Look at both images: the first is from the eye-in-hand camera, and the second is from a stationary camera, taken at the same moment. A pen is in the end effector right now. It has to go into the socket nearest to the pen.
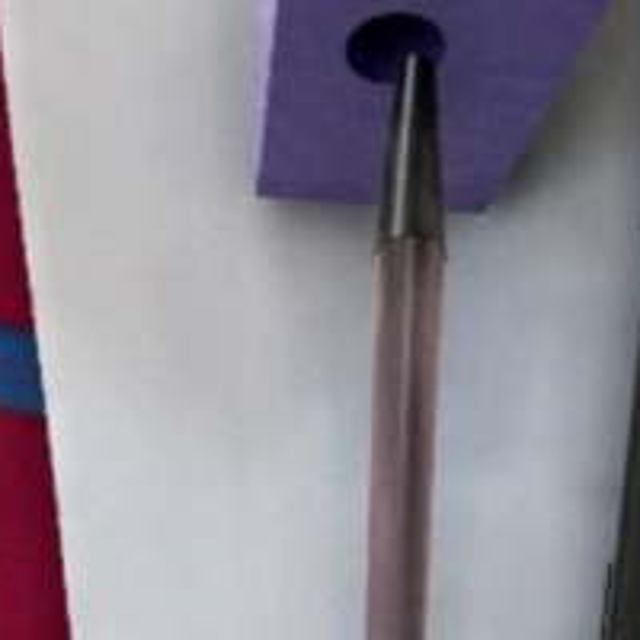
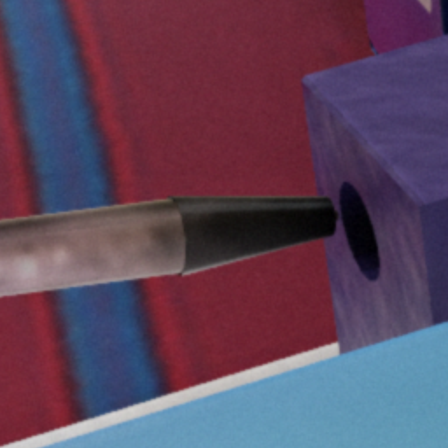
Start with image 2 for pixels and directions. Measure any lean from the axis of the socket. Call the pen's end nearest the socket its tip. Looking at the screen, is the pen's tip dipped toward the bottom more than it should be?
Yes
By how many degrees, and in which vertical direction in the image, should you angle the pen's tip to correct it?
9° up
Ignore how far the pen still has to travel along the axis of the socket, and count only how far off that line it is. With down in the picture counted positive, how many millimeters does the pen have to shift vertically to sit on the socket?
2.2 mm
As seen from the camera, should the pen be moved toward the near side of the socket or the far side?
far
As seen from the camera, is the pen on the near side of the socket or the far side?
near
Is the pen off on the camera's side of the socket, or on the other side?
the camera's side
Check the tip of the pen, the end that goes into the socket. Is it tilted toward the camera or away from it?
Away from it
